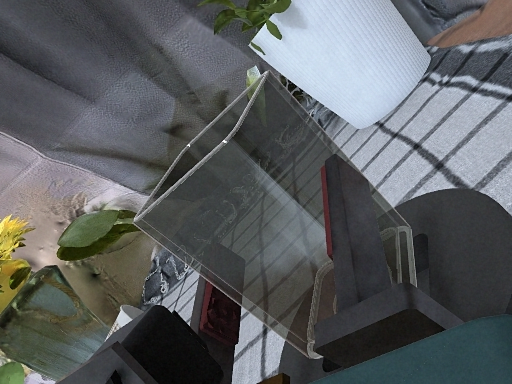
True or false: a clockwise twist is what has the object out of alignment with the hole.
False
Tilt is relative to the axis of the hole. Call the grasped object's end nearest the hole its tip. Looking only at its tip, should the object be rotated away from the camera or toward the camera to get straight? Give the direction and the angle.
Toward the camera, 4°
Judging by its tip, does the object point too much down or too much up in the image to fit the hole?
down
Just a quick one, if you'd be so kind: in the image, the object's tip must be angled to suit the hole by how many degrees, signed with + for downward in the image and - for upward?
-2°
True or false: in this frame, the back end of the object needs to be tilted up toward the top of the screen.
False
